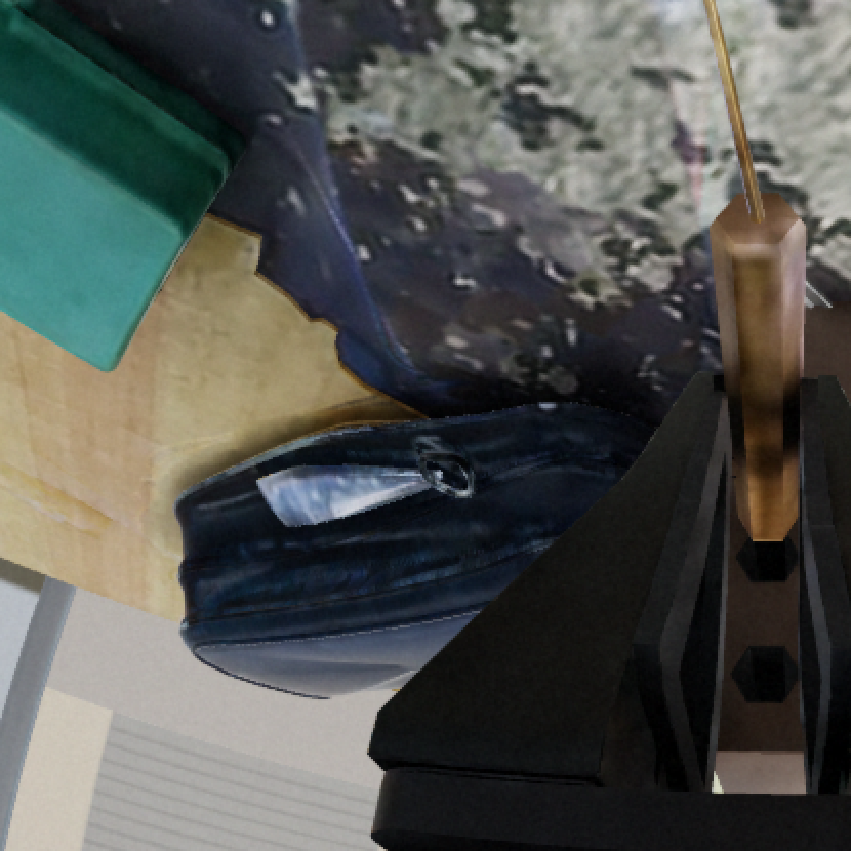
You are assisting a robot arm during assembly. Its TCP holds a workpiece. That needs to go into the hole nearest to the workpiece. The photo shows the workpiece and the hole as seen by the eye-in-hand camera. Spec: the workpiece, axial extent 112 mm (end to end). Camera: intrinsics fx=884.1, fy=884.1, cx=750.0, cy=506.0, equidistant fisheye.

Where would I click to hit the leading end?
[768, 520]
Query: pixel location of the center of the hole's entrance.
[768, 557]
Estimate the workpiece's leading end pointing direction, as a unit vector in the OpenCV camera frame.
[0.04, 0.45, 0.89]
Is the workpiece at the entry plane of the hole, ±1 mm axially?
No
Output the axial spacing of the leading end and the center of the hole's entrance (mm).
10 mm
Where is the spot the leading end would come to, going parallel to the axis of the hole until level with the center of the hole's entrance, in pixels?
[770, 546]
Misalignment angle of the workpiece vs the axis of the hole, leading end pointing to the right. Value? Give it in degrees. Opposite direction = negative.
-1
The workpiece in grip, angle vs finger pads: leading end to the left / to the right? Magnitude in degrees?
0°
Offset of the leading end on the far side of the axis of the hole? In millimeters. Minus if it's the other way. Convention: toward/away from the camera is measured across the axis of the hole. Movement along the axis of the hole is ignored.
2
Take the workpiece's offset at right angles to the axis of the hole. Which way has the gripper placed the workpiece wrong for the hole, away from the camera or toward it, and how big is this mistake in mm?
Away from the camera, 2 mm.
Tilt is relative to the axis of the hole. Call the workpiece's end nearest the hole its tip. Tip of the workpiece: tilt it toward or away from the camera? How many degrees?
Toward, 5°
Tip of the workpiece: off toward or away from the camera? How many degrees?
Away, 5°
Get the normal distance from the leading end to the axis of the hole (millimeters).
2 mm
